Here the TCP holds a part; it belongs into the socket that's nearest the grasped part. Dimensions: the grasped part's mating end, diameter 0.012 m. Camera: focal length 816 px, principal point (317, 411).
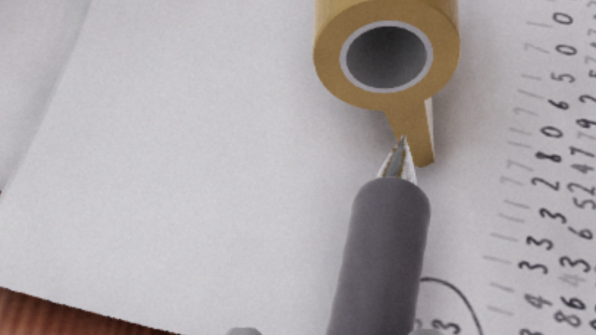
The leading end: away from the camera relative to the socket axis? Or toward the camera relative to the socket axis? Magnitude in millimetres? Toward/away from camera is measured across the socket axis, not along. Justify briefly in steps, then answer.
Leading end at (403, 136), socket at (386, 58)
Gap along the axis ≈ 9.6 mm
Pushed straight in, it lands at (402, 89)
Its miss has a component of 32.1 px away from the camera
Scale that way ≈ 4.67 px/mm
Offset = 32.1 / 4.67 = 6.9 mm
=> 6.9 mm away

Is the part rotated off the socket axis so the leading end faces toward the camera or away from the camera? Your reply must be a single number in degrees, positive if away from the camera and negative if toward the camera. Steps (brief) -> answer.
Leading end at (403, 136)
30 mm back along its center line: (380, 271)
If it were straight, that would be at (407, 299)
The difference has a component of 23.0 px toward the camera
At about 3.59 px/mm, that's 23.0 / 3.59 = 6.4 mm
Its back end leans asin(6.4 / 30) = 12° that way, so its leading end points away from the camera
=> +12

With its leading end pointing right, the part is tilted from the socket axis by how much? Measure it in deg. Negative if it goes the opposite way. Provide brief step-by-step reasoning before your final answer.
Leading end at (403, 136)
30 mm back along its center line: (380, 271)
If it were straight, that would be at (407, 299)
The difference has a component of 27.0 px left
At about 6.96 px/mm, that's 27.0 / 6.96 = 3.9 mm
Its back end leans asin(3.9 / 30) = 7° that way, so its leading end points right
=> +7

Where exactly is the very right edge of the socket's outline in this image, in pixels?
(427, 56)

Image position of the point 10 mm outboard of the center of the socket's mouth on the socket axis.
(386, 108)

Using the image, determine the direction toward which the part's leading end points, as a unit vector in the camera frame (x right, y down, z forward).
[0.17, -0.82, 0.55]

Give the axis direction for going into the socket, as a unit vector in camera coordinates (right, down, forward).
[0.02, -0.93, 0.38]
